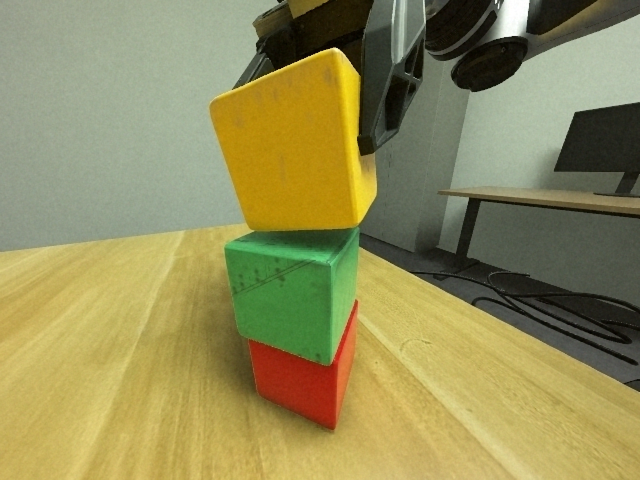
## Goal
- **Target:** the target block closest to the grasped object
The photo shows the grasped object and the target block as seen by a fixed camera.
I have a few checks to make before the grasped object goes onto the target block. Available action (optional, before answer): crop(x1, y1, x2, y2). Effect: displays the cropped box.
crop(170, 70, 460, 360)
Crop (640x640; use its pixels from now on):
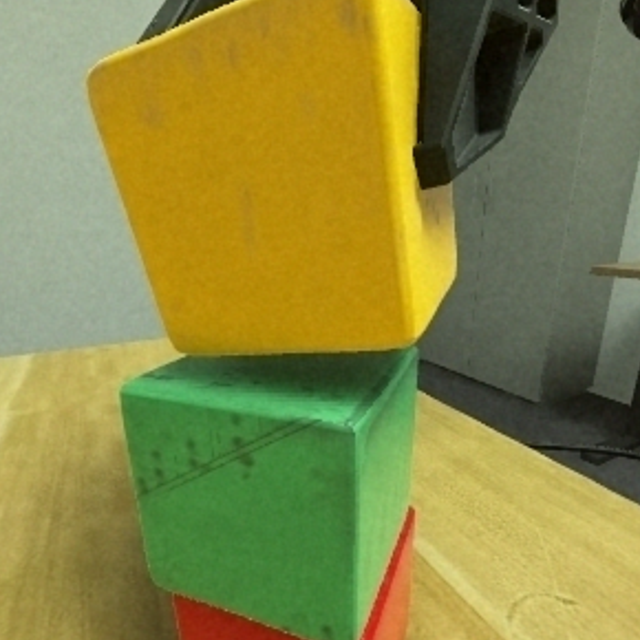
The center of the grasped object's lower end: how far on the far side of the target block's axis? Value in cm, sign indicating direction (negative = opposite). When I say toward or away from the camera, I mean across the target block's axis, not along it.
0.32
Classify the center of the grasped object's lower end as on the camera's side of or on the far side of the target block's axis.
far side
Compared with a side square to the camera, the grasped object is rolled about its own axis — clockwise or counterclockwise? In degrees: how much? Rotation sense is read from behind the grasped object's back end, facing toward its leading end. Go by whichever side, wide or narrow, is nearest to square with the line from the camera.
25° clockwise
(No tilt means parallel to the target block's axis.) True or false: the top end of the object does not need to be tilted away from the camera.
False
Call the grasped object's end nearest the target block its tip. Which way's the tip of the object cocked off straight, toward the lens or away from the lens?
Away
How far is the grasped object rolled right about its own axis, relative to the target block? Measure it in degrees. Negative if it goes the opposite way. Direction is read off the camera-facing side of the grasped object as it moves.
-1
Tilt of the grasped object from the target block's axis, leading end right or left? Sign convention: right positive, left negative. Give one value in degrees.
10
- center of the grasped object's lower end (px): (329, 314)
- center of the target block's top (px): (286, 360)
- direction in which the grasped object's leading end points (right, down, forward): [0.18, 0.91, 0.38]
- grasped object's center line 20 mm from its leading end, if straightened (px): (328, 194)
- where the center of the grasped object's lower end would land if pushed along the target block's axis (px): (330, 354)
